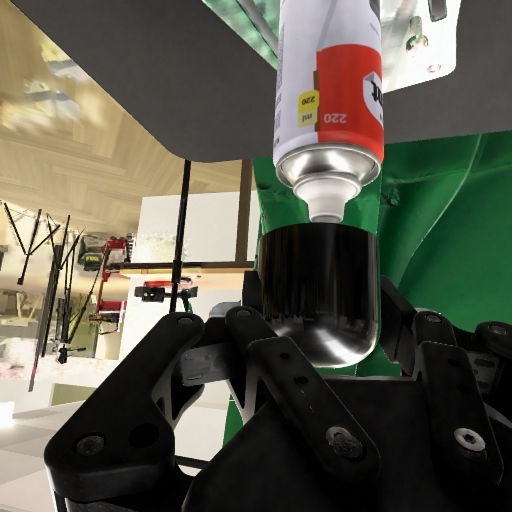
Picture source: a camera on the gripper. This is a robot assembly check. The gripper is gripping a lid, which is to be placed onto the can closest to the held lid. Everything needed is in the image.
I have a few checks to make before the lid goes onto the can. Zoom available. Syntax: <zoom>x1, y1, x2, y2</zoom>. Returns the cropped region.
<zoom>220, 150, 450, 380</zoom>
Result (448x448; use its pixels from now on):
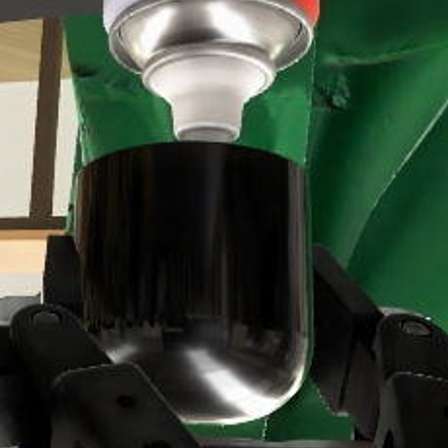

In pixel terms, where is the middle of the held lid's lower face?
[189, 186]

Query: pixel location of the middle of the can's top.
[206, 137]

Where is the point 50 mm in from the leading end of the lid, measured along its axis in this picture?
[187, 408]

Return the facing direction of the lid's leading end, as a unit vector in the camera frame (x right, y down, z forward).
[0.06, -0.95, 0.31]

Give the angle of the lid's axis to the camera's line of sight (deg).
70 deg

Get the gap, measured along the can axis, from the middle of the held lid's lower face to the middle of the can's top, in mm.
13.2 mm

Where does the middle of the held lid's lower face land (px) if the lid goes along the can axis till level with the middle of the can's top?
[190, 132]

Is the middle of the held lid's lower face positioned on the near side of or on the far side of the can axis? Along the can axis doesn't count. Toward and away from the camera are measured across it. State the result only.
near side

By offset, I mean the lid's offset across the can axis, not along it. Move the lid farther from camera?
Yes

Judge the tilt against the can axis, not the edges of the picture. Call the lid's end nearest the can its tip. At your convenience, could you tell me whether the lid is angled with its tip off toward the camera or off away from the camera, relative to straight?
Away

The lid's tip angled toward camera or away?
away

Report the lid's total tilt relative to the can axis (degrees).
5 deg
